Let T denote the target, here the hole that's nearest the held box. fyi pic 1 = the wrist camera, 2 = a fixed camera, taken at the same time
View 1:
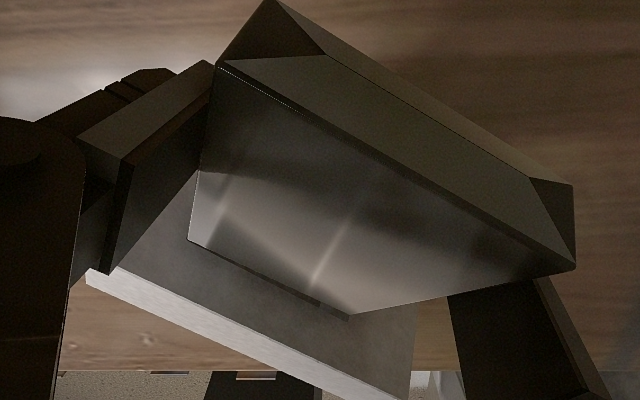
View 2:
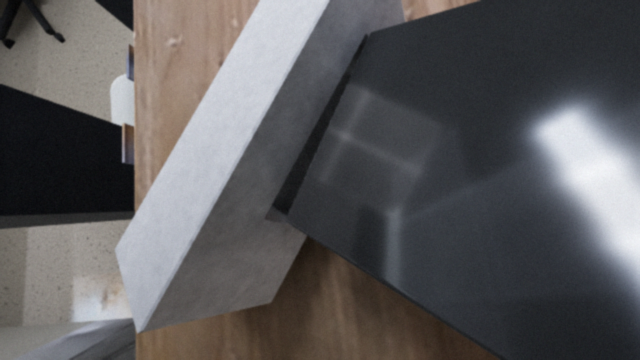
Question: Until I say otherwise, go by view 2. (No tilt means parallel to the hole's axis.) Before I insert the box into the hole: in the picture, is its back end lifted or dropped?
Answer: Lifted
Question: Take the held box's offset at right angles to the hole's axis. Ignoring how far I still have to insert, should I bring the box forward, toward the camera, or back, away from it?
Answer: I should bring it back.
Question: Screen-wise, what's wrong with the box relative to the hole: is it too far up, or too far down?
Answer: It's too far up on the screen.
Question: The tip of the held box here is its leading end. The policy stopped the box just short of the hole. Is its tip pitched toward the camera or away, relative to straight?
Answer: Its tip is pitched away from the camera.
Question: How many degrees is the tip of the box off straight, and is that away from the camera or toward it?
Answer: 5.9°, away from the camera
